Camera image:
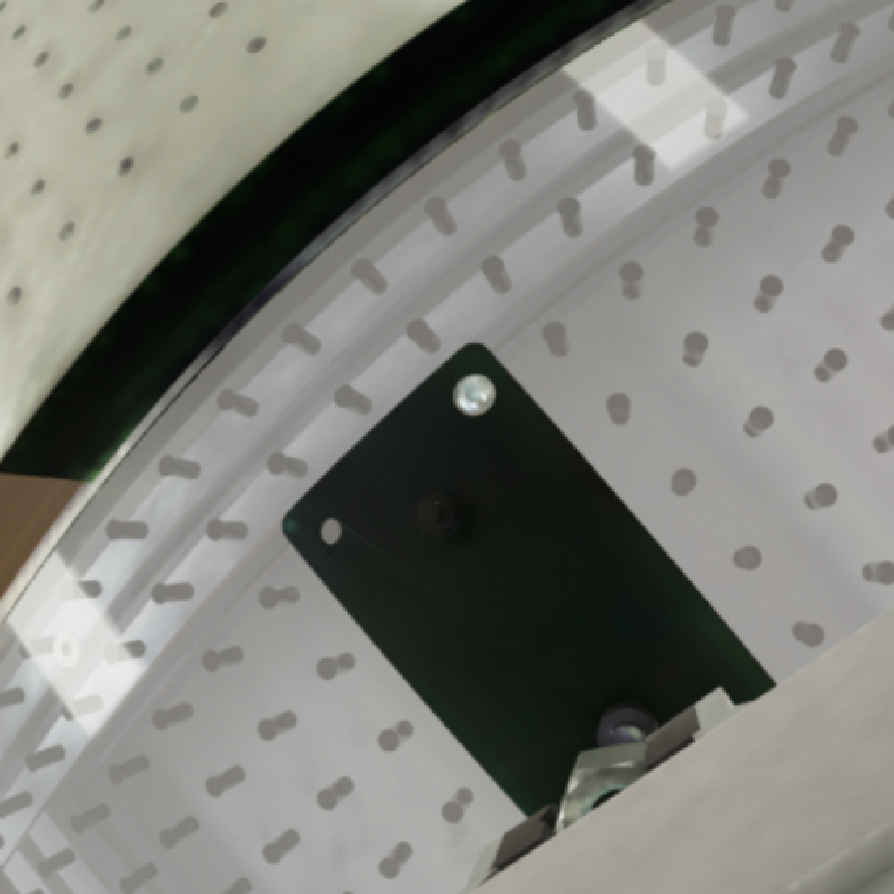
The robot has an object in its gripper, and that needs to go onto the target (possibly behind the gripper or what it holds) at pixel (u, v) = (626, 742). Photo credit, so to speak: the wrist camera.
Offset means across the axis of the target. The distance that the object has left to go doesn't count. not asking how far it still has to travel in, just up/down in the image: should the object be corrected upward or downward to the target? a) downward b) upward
a
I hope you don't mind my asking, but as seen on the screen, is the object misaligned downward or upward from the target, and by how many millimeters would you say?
Upward, 2 mm
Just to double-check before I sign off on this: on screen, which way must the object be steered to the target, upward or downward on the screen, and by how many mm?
Downward, 2 mm
